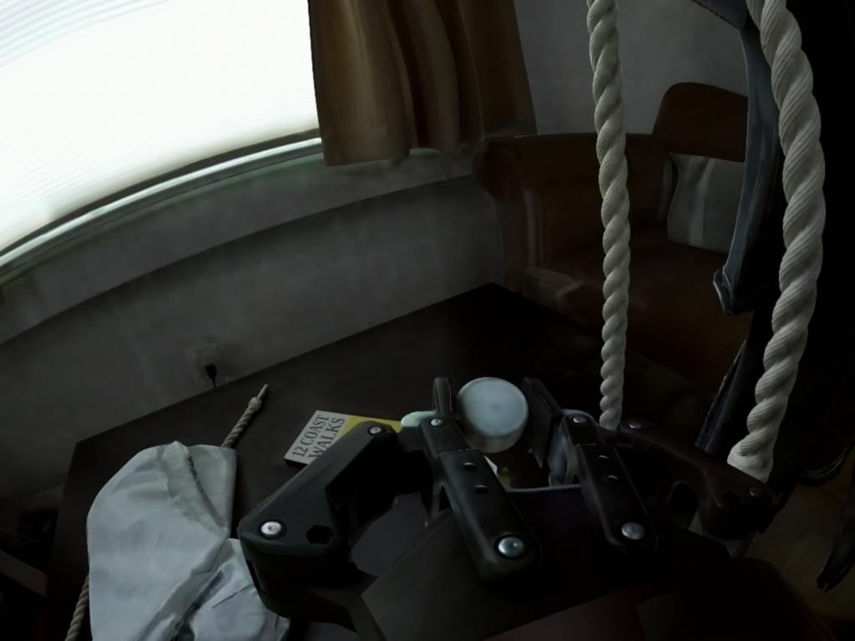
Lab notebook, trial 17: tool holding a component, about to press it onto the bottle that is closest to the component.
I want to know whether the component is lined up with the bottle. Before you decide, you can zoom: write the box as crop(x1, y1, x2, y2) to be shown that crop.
crop(400, 370, 570, 540)
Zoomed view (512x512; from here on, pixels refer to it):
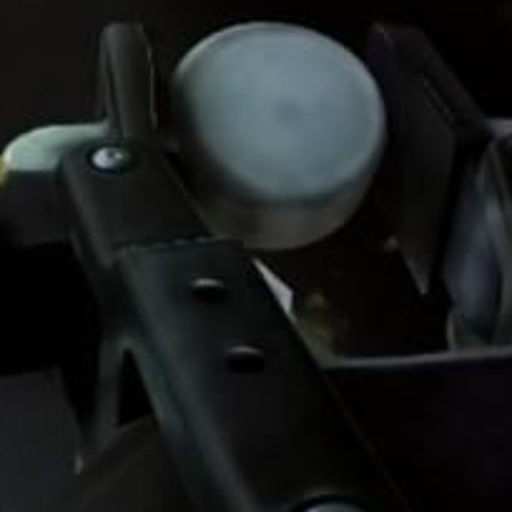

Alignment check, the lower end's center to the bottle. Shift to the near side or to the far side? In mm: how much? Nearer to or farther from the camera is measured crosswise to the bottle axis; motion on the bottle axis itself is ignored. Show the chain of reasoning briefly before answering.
Lower end at (264, 155), bottle at (216, 310)
Gap along the axis ≈ 34.8 mm
Pushed straight on, it lands at (272, 313)
Its miss has a component of 7.9 px to the near side
Scale that way ≈ 4.87 px/mm
Offset = 7.9 / 4.87 = 1.6 mm
Final answer: 1.6 mm to the far side

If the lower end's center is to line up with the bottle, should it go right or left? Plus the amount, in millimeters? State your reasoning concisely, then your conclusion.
Lower end at (264, 155), bottle at (216, 310)
Gap along the axis ≈ 34.8 mm
Pushed straight on, it lands at (272, 313)
Its miss has a component of 55.4 px right
Scale that way ≈ 6.42 px/mm
Offset = 55.4 / 6.42 = 8.6 mm
Final answer: 8.6 mm left

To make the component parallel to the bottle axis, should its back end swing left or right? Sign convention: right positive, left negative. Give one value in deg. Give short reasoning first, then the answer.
Lower end at (264, 155)
10 mm back along its center line: (275, 115)
If it were straight, that would be at (261, 100)
The difference has a component of 13.0 px right
At about 7.63 px/mm, that's 13.0 / 7.63 = 1.7 mm
Its back end leans asin(1.7 / 10) = 10° that way, so its lower end points left
Final answer: -10

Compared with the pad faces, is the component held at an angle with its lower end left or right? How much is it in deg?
1° right

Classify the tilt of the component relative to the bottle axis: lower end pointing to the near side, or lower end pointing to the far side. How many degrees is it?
16° to the far side

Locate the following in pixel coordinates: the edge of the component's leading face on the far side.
(260, 67)

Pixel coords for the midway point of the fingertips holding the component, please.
(258, 87)

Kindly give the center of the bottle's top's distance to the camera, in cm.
19.4 cm

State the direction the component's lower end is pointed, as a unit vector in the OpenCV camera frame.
[-0.03, 0.71, 0.70]

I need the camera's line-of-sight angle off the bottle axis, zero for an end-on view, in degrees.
39

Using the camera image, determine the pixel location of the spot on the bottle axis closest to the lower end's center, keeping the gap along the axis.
(201, 152)
